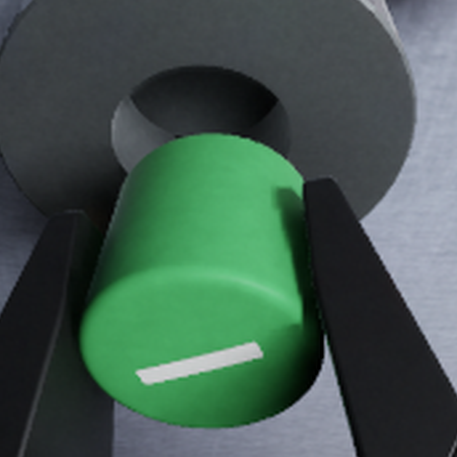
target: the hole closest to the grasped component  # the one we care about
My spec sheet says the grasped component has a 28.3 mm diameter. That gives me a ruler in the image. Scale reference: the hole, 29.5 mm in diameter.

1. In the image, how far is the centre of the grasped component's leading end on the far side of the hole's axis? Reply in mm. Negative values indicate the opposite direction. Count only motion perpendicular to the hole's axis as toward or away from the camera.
0.6
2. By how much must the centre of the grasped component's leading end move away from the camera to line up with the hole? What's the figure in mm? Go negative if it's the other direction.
-0.6
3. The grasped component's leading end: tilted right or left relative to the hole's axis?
Right
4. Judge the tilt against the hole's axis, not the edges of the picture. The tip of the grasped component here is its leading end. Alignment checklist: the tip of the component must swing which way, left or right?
left
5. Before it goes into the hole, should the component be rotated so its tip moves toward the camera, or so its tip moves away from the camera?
It should be rotated so its tip moves toward the camera.
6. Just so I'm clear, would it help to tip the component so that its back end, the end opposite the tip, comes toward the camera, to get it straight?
No
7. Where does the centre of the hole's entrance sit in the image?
[201, 140]
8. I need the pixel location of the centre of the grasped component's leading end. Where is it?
[215, 213]
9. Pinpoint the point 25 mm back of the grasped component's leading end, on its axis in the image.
[201, 337]
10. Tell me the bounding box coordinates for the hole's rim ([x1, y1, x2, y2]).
[111, 65, 292, 203]
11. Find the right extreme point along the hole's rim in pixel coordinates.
[291, 142]
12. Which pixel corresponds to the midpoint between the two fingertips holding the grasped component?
[185, 214]
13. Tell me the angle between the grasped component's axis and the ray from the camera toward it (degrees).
37 deg
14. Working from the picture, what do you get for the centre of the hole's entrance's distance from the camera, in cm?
11.4 cm
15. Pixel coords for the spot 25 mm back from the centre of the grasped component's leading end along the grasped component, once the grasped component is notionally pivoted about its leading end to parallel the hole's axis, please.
[213, 357]
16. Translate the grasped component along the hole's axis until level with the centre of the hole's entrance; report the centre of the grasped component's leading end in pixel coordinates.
[217, 143]
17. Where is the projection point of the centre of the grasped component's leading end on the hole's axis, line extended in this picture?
[198, 209]
